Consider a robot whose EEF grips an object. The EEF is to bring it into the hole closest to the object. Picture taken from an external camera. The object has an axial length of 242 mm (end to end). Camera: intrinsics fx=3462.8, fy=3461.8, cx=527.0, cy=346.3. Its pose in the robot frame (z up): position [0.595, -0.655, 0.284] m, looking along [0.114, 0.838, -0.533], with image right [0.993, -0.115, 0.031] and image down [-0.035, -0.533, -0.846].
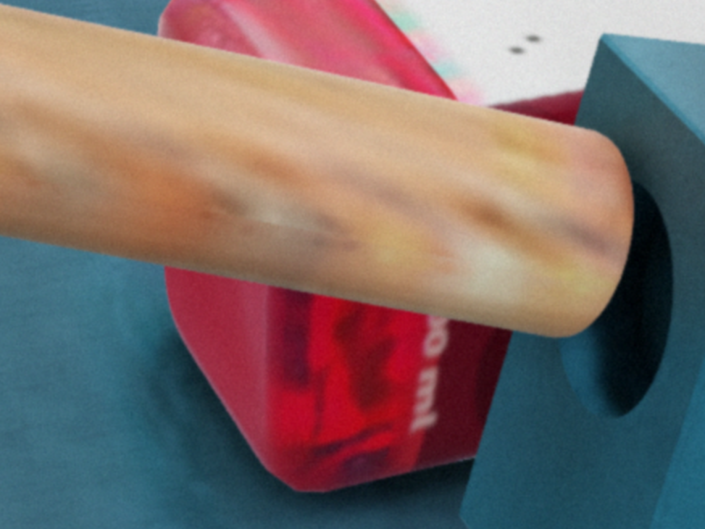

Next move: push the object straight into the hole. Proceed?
Not yet. Swing the object's rear end 6° toward the bottom of the picture and 3° further from the camera, pivoting on its leading end. Shift the object 7.3 mm toward the bottom of the picture and 5.4 mm nearer to the camera. Then push it straight in.
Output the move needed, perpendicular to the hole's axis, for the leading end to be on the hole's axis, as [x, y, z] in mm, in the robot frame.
[1.1, -8.2, -3.9]
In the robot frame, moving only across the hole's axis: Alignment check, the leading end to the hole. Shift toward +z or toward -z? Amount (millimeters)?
-z, 3.9 mm
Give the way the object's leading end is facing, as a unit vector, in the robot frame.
[0.90, 0.24, -0.37]
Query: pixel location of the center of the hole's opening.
(612, 299)
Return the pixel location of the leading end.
(580, 236)
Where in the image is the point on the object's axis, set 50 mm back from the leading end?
(215, 163)
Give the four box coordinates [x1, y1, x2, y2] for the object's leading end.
[525, 132, 638, 339]
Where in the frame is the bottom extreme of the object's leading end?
(563, 341)
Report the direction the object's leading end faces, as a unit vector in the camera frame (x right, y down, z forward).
[0.85, 0.15, 0.50]
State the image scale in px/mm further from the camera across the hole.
3.9
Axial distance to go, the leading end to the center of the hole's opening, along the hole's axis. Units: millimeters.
2.2 mm
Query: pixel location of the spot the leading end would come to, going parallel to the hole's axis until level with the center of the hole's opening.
(596, 238)
